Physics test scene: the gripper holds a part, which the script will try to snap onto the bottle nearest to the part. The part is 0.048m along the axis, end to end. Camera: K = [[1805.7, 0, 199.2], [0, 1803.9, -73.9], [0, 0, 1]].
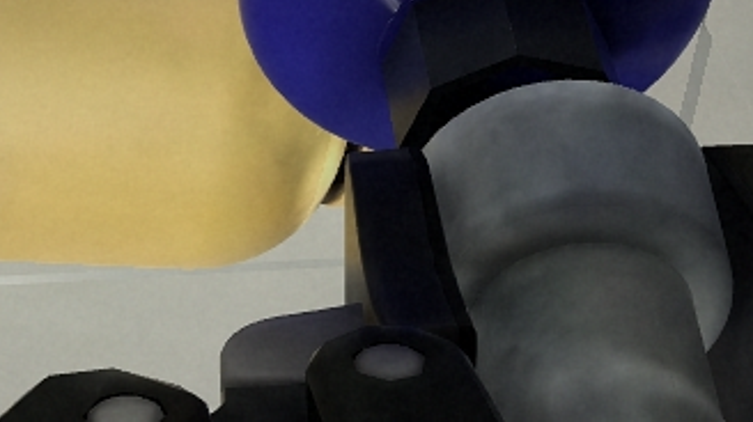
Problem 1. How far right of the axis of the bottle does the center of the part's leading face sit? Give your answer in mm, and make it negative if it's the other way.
+2.1
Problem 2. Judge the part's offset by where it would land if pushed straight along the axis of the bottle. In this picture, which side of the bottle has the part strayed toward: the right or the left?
It has strayed toward the right.
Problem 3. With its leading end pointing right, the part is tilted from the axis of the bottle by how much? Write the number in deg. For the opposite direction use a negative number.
+1
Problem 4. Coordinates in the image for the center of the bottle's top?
(515, 139)
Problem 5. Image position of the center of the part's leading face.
(553, 192)
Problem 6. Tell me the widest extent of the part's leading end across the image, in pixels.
304
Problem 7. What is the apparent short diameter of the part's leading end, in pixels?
215
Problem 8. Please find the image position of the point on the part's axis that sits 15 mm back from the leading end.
(583, 313)
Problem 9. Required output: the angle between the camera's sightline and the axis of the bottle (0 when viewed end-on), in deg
48
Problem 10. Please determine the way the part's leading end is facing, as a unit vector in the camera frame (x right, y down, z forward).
[-0.02, -0.57, 0.82]
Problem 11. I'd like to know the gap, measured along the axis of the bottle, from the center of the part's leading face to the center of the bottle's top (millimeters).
7.3
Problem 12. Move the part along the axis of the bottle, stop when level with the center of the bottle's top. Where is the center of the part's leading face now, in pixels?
(537, 135)
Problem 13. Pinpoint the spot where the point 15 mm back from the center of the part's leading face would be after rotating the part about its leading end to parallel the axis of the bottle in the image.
(588, 323)
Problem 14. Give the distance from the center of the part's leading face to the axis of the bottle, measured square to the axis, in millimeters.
2.1
